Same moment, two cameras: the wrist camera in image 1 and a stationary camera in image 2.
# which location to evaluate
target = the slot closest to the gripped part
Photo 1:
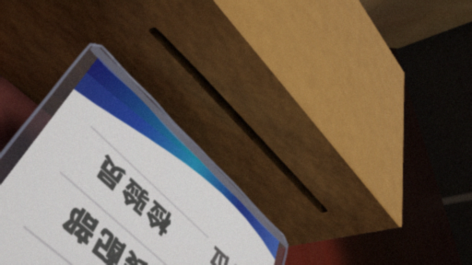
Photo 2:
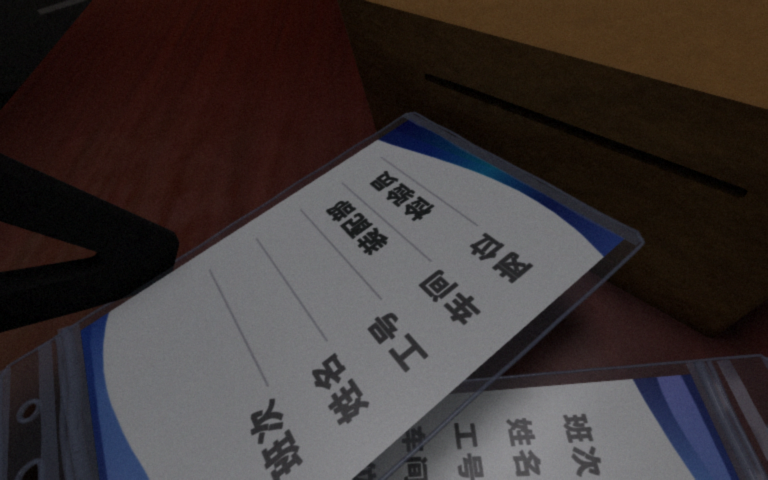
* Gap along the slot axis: 7.3 mm
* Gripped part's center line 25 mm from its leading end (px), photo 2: (421, 218)
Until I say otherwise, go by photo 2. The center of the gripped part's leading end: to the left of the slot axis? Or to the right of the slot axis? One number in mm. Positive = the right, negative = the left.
-1.7
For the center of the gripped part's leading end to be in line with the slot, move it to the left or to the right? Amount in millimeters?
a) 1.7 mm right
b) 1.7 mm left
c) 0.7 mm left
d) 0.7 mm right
a
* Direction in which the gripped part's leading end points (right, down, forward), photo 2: [0.79, -0.57, 0.24]
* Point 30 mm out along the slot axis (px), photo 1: (224, 241)
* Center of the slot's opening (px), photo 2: (549, 121)
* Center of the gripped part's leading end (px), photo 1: (201, 149)
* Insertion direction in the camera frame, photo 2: [0.69, -0.67, 0.27]
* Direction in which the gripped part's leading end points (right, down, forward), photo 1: [0.24, -0.64, 0.73]
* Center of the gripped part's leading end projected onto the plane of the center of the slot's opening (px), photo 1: (208, 126)
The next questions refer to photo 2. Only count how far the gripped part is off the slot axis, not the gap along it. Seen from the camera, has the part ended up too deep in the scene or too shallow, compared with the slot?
Too deep
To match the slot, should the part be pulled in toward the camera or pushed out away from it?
Pulled in
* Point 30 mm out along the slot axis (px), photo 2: (461, 213)
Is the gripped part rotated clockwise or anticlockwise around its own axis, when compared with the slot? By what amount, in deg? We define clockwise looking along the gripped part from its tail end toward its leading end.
5° anticlockwise
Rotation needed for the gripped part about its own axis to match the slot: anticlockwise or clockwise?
Clockwise
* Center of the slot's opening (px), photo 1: (250, 133)
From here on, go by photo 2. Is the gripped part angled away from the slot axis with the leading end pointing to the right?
Yes
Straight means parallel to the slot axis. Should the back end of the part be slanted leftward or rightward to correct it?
It should be slanted rightward.
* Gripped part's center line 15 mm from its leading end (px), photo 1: (181, 195)
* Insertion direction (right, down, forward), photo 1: [0.20, -0.75, 0.63]
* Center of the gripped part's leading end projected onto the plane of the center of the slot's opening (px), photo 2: (521, 140)
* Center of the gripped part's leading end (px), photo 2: (502, 159)
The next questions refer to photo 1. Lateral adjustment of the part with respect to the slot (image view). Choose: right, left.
Right
